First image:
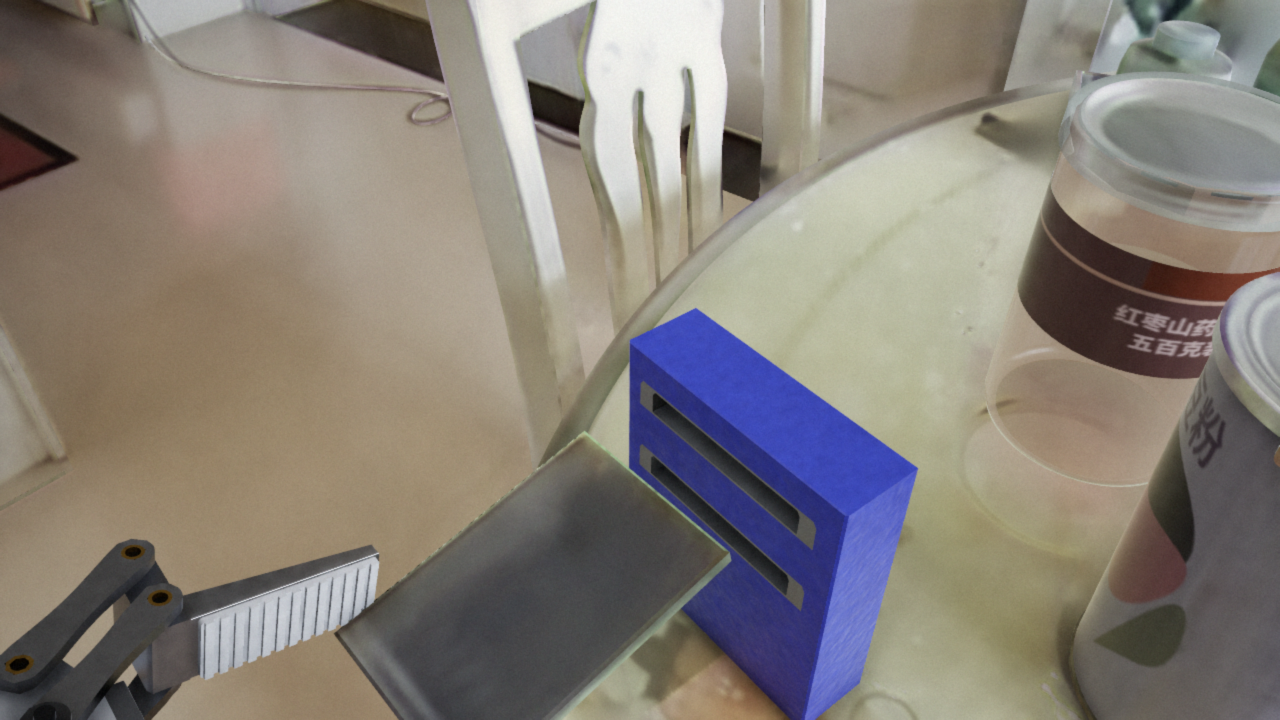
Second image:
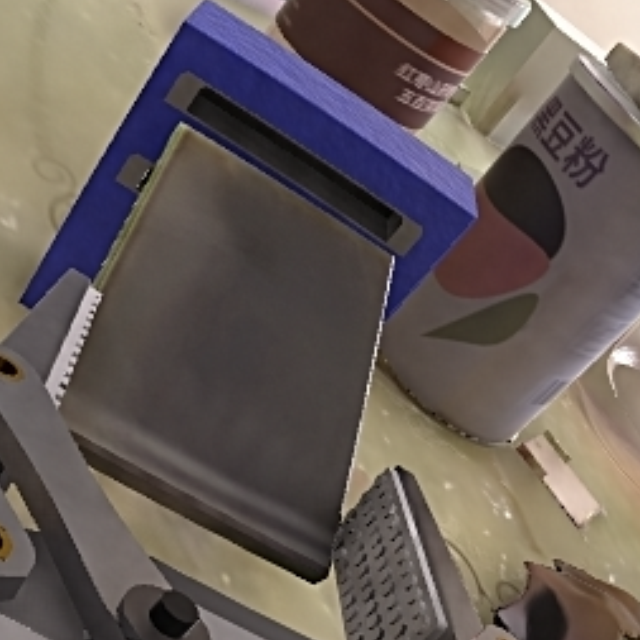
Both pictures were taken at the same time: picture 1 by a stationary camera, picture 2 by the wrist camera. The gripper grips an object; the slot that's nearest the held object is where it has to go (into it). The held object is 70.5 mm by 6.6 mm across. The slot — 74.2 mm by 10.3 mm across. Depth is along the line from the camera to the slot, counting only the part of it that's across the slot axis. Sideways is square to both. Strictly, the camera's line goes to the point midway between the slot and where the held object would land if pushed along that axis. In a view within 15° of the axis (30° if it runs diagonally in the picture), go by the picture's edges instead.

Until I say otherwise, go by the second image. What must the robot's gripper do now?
Tilt the object's back end 13° nearer to the camera, pivoting on its leading end. Move the object 2.4 mm further from the camera. Then push it straight in.
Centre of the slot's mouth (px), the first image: [720, 458]
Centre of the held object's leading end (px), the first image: [653, 491]
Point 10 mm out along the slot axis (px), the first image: [698, 471]
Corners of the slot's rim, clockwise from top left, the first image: [653, 390], [800, 513], [796, 534], [652, 411]
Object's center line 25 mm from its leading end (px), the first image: [596, 540]
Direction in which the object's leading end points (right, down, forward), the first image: [0.73, -0.58, 0.36]
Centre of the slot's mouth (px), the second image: [297, 164]
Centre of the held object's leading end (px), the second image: [286, 195]
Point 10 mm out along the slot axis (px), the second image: [293, 176]
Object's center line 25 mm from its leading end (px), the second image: [267, 252]
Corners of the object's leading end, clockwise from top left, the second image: [182, 119], [396, 255], [383, 268], [171, 135]
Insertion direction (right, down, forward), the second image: [0.21, -0.57, 0.79]
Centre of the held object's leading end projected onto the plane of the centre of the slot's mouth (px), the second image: [298, 157]
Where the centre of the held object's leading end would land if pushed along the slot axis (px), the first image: [719, 452]
